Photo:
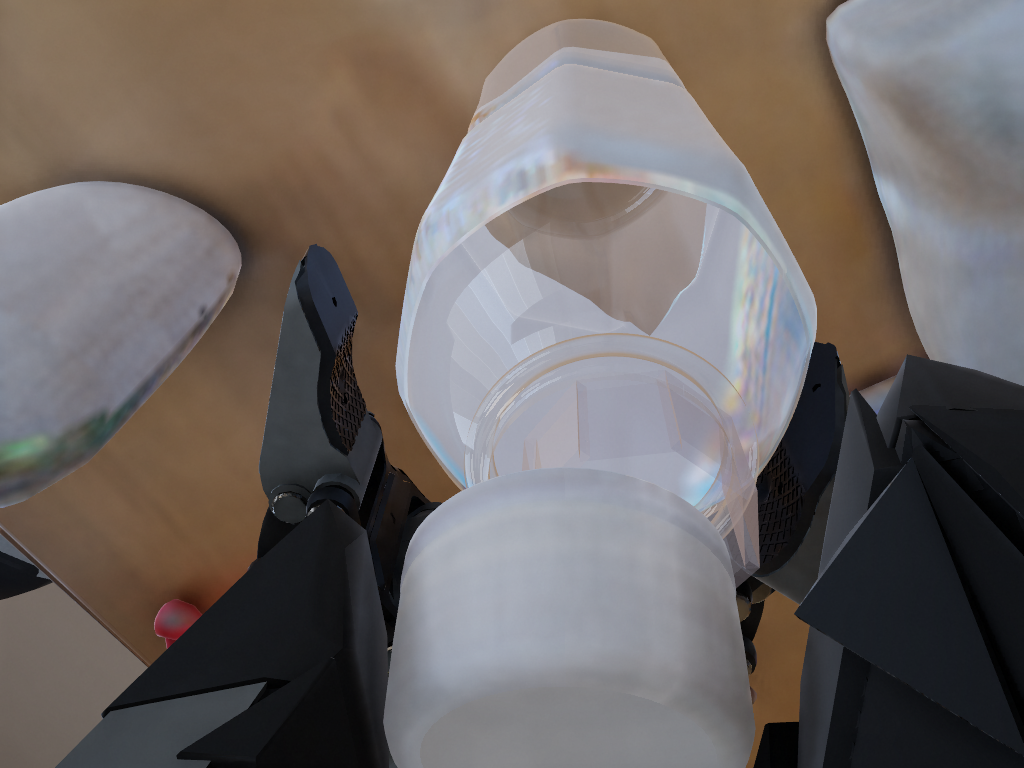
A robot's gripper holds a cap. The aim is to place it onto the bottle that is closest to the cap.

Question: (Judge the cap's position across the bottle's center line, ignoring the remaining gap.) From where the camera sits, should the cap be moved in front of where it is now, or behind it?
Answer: behind

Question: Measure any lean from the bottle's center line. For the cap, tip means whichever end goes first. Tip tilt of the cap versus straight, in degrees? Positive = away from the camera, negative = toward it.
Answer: -12°

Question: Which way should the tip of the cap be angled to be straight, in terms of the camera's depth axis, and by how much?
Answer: Away from the camera, 12°

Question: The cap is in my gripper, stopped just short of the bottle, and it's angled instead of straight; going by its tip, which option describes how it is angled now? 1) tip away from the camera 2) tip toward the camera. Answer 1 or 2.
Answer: 2

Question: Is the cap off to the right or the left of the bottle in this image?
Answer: The left

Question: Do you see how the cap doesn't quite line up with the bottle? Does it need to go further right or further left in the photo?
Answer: It needs to go further right.
